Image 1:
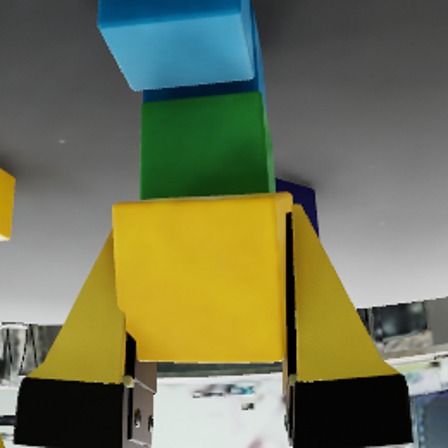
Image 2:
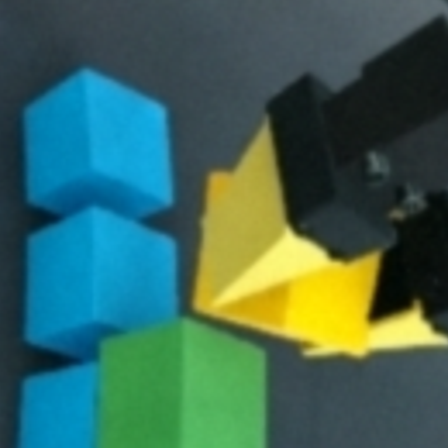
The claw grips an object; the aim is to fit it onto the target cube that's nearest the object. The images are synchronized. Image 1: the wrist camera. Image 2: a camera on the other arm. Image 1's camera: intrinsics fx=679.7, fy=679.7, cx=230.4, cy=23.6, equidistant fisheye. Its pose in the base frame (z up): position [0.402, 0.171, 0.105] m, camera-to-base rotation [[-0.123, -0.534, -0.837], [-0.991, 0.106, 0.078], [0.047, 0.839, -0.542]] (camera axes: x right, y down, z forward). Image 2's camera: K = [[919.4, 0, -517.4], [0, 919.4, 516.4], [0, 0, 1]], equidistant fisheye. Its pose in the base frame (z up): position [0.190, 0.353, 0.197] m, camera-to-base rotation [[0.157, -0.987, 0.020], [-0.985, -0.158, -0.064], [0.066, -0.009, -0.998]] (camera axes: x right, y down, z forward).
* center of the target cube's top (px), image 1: (180, 55)
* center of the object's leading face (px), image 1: (208, 197)
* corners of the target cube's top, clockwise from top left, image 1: (94, 26), (242, 10), (256, 80), (131, 92)
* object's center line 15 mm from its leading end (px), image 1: (212, 272)
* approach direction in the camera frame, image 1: [-0.05, -0.84, 0.54]
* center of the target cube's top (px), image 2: (138, 278)
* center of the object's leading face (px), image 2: (244, 255)
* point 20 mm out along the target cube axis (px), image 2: (193, 259)
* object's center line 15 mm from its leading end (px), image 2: (290, 262)
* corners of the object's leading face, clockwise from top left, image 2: (207, 172), (292, 206), (275, 333), (191, 308)
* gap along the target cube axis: 32.7 mm
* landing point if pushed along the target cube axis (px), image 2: (152, 285)
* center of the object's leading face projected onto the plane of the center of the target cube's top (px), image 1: (203, 54)

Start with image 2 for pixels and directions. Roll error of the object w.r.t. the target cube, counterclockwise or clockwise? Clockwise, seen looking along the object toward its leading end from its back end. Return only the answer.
counterclockwise

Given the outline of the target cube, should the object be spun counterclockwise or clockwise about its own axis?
clockwise

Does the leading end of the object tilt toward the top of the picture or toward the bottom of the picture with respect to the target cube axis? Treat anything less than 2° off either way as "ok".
up

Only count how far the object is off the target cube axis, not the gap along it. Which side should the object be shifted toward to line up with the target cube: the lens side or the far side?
the lens side

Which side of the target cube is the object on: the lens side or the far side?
the far side

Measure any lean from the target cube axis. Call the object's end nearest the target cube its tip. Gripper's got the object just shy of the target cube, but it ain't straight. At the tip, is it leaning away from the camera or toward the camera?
Away
